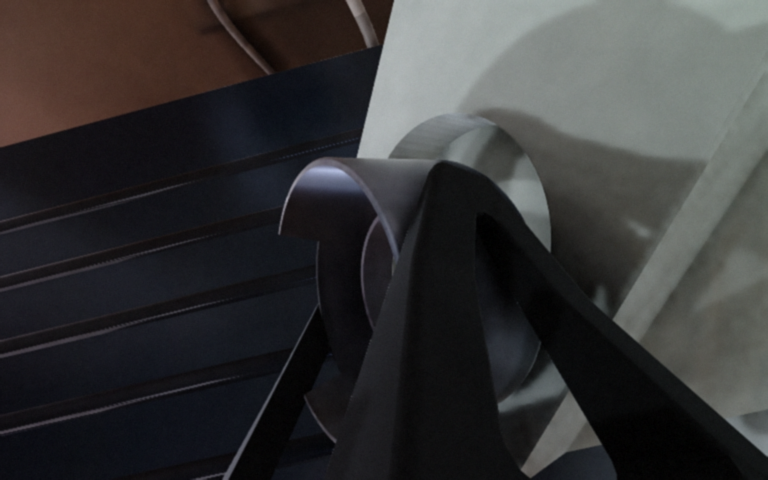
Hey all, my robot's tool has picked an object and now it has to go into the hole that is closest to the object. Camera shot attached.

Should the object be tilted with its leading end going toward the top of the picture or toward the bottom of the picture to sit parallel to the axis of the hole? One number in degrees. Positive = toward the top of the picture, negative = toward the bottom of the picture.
-2

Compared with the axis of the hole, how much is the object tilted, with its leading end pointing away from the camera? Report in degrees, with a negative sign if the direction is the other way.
-3

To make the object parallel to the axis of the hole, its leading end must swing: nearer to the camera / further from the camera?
Further

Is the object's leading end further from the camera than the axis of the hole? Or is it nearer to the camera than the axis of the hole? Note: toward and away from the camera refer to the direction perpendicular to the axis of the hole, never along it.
Nearer

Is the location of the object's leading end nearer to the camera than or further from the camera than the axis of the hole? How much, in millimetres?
2.0 mm nearer
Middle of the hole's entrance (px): [437, 237]
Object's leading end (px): [437, 283]
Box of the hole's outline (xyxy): [368, 113, 550, 359]
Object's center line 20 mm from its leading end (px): [381, 292]
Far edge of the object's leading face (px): [373, 283]
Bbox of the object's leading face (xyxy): [372, 160, 545, 408]
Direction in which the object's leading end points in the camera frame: [0.83, -0.07, 0.56]
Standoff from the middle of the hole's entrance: 3.8 mm
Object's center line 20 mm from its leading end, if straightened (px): [383, 290]
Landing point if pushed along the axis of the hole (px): [446, 281]
